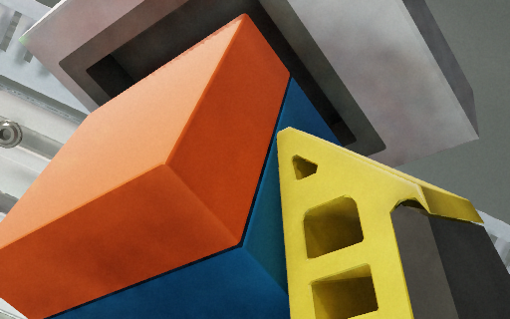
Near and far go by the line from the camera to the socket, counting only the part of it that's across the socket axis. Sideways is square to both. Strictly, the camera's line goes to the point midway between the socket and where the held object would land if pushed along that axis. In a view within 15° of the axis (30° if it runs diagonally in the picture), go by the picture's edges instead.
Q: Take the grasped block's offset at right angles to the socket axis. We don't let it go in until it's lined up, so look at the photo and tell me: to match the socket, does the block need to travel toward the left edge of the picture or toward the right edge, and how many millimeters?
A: Toward the left edge, 6.5 mm

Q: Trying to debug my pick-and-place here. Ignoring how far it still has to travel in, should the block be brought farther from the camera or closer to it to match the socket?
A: Closer

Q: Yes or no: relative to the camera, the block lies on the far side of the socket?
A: Yes

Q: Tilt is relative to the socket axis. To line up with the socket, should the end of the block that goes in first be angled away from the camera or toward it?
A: toward

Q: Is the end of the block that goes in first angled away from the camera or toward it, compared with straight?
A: away

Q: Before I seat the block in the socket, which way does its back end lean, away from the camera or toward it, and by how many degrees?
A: Toward the camera, by 5 degrees.
